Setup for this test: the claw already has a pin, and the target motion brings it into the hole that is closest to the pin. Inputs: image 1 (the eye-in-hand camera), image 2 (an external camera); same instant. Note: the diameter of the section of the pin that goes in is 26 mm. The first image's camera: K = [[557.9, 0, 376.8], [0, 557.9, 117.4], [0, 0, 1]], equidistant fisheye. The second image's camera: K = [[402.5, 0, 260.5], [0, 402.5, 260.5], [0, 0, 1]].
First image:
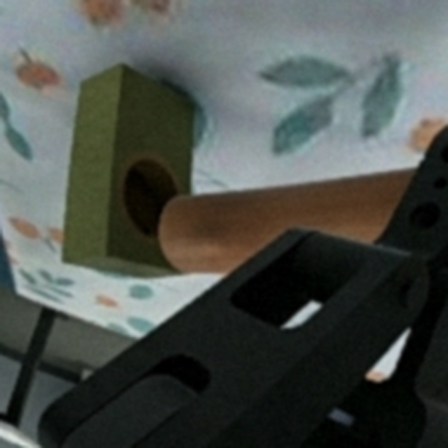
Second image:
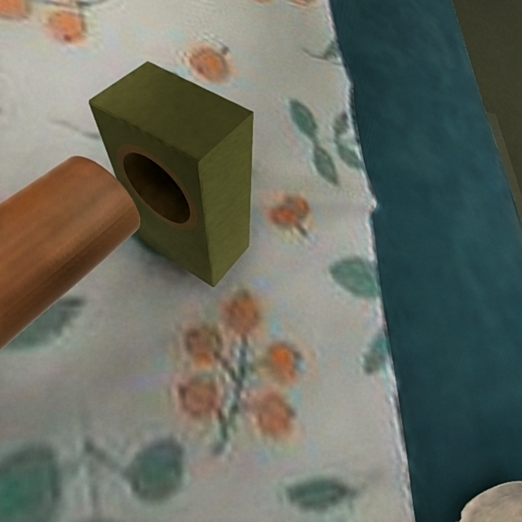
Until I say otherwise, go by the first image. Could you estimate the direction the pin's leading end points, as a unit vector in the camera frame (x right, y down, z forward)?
[-0.89, 0.17, 0.43]
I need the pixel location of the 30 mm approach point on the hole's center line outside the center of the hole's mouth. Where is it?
[213, 183]
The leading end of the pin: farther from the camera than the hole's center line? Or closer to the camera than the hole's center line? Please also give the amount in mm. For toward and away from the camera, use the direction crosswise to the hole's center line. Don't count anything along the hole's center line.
Closer, 8 mm
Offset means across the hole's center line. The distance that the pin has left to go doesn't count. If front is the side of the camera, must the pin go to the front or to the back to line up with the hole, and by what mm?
To the back, 8 mm.
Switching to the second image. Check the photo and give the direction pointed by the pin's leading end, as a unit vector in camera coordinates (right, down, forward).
[0.51, -0.66, 0.56]
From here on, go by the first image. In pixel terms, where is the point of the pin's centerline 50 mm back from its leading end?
[305, 225]
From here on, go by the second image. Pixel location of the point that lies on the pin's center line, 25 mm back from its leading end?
[35, 250]
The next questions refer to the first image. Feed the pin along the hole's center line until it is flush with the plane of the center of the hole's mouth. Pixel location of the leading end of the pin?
[147, 240]
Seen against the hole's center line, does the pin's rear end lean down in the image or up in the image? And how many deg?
Down, 4°
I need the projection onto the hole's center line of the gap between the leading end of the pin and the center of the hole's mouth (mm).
18 mm
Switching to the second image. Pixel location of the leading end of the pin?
[107, 194]
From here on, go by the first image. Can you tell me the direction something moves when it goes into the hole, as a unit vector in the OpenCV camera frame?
[-0.91, 0.24, 0.34]
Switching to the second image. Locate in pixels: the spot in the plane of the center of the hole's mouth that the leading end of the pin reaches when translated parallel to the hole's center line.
[152, 157]
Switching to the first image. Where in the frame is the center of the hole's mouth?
[152, 198]
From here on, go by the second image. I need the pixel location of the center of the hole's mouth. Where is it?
[156, 190]
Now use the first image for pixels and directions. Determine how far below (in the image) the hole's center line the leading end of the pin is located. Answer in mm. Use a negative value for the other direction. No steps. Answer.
14
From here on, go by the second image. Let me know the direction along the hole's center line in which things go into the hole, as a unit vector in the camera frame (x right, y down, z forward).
[0.56, -0.69, 0.46]
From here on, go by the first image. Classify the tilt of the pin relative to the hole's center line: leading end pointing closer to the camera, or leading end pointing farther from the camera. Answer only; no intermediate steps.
Farther
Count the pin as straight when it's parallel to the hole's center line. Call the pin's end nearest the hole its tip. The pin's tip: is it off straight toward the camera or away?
Away, by 5°.
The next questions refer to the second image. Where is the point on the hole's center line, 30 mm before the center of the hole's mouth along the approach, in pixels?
[89, 249]
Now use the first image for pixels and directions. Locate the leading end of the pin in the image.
[183, 234]
